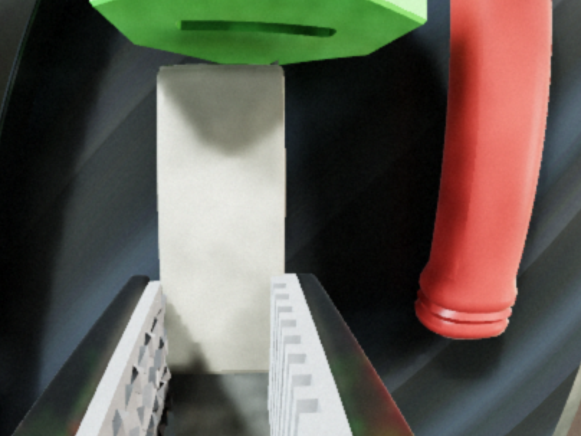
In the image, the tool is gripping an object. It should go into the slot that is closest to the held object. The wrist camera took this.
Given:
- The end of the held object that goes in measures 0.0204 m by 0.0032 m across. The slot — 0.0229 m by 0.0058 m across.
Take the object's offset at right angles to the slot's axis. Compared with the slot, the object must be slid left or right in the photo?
Right
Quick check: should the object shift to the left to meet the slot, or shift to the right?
It should shift to the right.
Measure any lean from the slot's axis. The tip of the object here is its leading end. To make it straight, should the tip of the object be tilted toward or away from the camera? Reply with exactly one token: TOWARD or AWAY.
TOWARD
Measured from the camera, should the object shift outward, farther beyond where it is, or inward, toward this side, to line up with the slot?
Inward
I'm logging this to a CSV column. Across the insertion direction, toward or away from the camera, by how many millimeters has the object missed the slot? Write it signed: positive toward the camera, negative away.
-6.1
